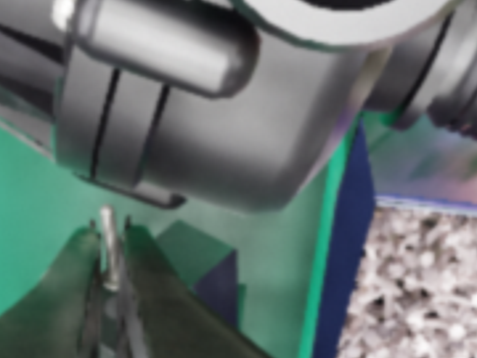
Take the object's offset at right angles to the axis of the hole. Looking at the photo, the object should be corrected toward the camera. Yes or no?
Yes
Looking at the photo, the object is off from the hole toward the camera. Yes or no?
No
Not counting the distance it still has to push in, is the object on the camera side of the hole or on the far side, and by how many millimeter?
On the far side, 4.0 mm.
